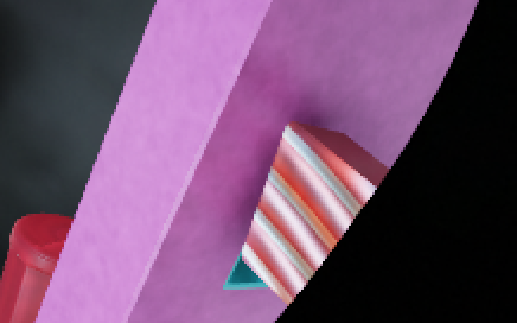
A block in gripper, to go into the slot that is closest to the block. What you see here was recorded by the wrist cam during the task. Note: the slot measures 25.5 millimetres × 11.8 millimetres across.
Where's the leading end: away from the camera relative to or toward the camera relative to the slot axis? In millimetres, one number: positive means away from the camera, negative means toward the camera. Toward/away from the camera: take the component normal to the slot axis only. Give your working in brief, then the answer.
Leading end at [289, 194], slot at [282, 227]
Gap along the axis ≈ 2.5 mm
Pushed straight in, it lands at [280, 184]
Its miss has a component of 33.4 px toward the camera
Scale that way ≈ 3.74 px/mm
Offset = 33.4 / 3.74 = 8.9 mm
Answer: -8.9

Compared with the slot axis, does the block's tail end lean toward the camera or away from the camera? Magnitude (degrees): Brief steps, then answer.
If it were straight, the block would be seen about 53° from end-on
It's seen about 45° from end-on
Its tail end leans 53 - 45 = 8° toward the camera, so its leading end points away from the camera
Answer: toward, 8°

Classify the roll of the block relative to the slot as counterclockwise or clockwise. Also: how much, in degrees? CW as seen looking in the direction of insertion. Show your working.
Across its leading end, its midline runs from [265, 259] to [315, 123]
Matched to the slot, that would run from [263, 258] to [317, 124]
So it's rolled about 2° counterclockwise
Answer: counterclockwise, 2°

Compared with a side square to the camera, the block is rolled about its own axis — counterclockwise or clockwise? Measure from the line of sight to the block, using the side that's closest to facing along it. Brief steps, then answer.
Across its leading end, its midline runs from [265, 259] to [315, 123]
Square to the camera, that would run from [239, 250] to [339, 137]
So it's rolled about 27° counterclockwise
Answer: counterclockwise
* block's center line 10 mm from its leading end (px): [325, 226]
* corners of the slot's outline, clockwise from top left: [289, 162], [338, 170], [276, 282], [226, 284]
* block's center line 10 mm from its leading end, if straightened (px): [327, 233]
